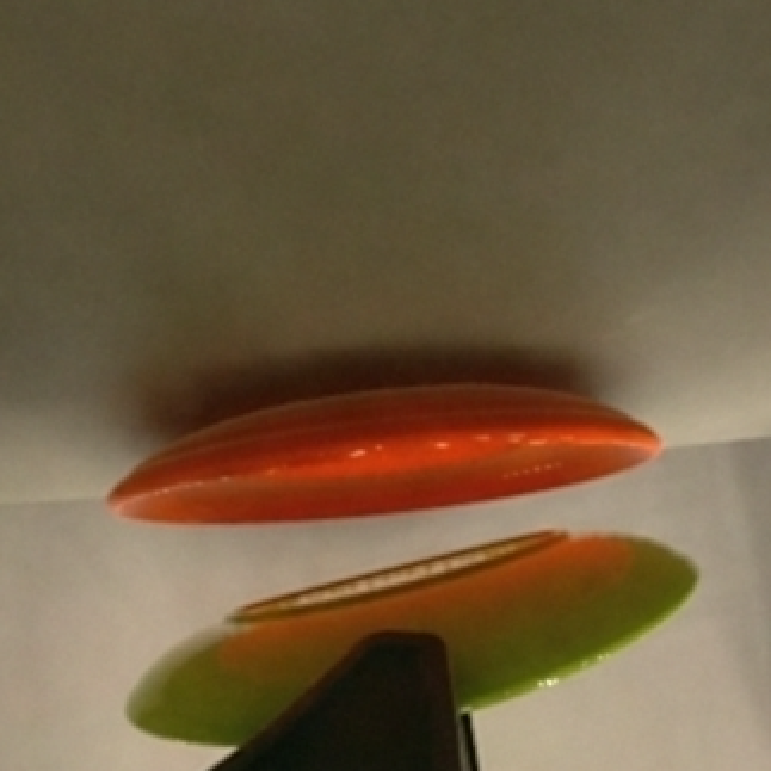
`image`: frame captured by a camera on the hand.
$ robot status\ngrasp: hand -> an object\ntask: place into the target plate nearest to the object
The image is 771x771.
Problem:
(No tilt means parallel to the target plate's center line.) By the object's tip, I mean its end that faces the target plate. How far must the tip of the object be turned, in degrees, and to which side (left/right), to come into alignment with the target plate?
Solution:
8 degrees, right
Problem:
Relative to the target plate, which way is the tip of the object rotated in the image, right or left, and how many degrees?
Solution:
Left, 8 degrees
